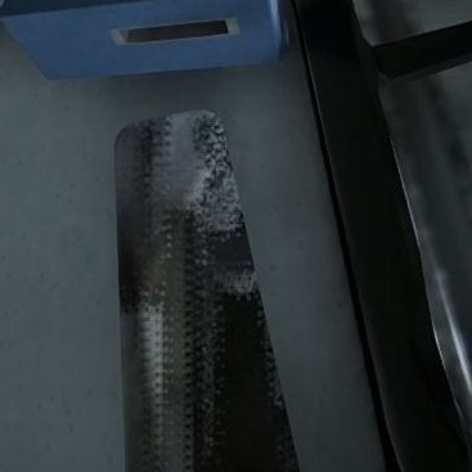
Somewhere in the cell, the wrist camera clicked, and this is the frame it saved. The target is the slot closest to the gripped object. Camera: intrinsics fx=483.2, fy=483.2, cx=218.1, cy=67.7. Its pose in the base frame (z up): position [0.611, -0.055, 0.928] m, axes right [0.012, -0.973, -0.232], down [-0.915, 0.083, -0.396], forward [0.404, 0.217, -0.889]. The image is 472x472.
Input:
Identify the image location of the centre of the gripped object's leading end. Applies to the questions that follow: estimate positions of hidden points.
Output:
(166, 116)

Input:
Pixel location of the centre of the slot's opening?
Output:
(173, 32)

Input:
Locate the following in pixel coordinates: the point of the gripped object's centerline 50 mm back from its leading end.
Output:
(191, 306)

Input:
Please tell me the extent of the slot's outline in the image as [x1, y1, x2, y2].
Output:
[118, 19, 229, 43]

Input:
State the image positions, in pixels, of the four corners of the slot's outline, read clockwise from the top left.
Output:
(118, 30), (225, 19), (229, 34), (125, 43)

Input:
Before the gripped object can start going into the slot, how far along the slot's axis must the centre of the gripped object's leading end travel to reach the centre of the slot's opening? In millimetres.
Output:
32.1 mm

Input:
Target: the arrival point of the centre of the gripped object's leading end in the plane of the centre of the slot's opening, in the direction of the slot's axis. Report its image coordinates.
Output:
(180, 32)

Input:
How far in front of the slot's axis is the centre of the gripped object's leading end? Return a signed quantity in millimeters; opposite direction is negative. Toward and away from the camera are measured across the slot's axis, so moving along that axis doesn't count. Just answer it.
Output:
+0.5

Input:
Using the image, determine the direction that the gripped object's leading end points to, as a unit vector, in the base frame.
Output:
[0.95, 0.24, -0.20]

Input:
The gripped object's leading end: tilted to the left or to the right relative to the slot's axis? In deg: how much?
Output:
left, 14°

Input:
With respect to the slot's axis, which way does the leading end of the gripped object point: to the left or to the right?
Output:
left

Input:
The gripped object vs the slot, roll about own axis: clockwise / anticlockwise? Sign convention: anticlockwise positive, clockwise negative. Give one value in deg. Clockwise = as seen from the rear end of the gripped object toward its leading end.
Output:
-8

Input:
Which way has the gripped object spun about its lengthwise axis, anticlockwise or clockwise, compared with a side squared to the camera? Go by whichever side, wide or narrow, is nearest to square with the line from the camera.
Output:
anticlockwise

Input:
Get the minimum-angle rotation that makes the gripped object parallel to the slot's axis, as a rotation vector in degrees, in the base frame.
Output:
[-3, 3, -13]

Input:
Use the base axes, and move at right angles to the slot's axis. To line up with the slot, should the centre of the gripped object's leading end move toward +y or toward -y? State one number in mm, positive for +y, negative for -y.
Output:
+2.1

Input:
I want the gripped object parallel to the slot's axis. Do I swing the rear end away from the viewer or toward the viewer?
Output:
away

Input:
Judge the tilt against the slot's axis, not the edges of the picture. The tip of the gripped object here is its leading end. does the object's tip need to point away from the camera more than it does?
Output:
no
